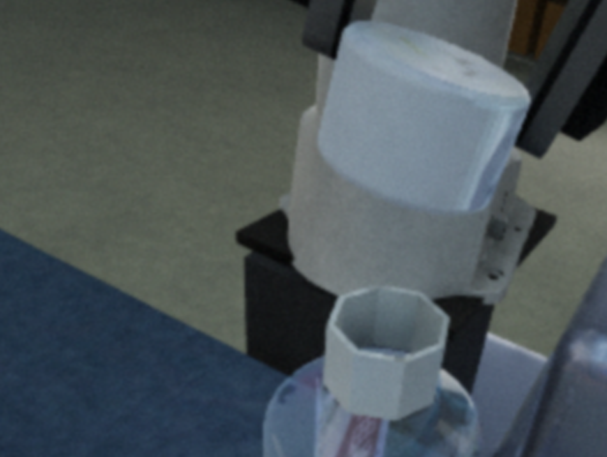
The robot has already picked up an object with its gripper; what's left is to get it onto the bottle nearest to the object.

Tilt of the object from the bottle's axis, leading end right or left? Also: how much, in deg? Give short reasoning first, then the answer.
Leading end at (405, 172)
20 mm back along its center line: (439, 66)
If it were straight, that would be at (421, 62)
The difference has a component of 19.4 px right
At about 6.02 px/mm, that's 19.4 / 6.02 = 3.2 mm
Its top leans asin(3.2 / 20) = 9° that way, so its leading end points left
Answer: Left, 9 deg
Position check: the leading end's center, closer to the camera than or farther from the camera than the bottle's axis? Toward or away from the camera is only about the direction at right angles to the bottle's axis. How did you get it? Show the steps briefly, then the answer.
Leading end at (405, 172), bottle at (389, 320)
Gap along the axis ≈ 36.9 mm
Pushed straight on, it lands at (384, 326)
Its miss has a component of 7.4 px closer to the camera
Scale that way ≈ 2.81 px/mm
Offset = 7.4 / 2.81 = 2.6 mm
Answer: Closer
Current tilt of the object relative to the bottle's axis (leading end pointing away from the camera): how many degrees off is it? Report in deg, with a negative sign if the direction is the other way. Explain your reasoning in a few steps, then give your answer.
Leading end at (405, 172)
20 mm back along its center line: (439, 66)
If it were straight, that would be at (421, 62)
The difference has a component of 1.8 px farther from the camera
At about 1.7 px/mm, that's 1.8 / 1.7 = 1.1 mm
Its top leans asin(1.1 / 20) = 3° that way, so its leading end points closer to the camera
Answer: -3
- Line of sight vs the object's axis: 69 deg
